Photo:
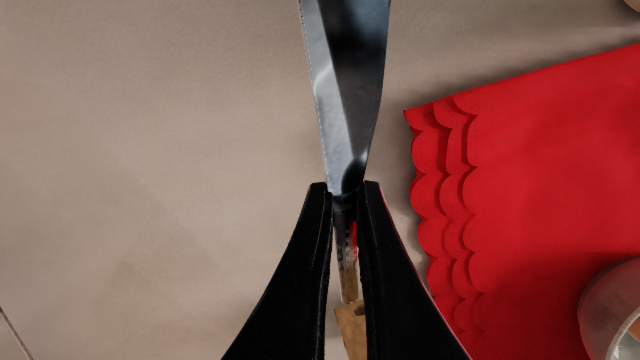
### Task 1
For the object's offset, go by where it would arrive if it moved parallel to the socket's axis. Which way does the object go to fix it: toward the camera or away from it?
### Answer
Away from the camera, 2.5 mm.
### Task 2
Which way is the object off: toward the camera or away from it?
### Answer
Toward the camera, 2.5 mm.
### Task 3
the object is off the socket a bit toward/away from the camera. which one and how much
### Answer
toward, 2.5 mm
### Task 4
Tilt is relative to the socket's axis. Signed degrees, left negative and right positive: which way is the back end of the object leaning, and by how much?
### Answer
+2°
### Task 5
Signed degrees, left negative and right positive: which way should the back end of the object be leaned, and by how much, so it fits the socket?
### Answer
-2°
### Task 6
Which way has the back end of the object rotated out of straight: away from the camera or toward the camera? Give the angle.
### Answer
Toward the camera, 8°
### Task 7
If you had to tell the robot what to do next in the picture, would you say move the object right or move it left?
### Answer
I'd say move it right.
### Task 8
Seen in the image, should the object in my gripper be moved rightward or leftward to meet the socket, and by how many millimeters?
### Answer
Rightward, 8.4 mm
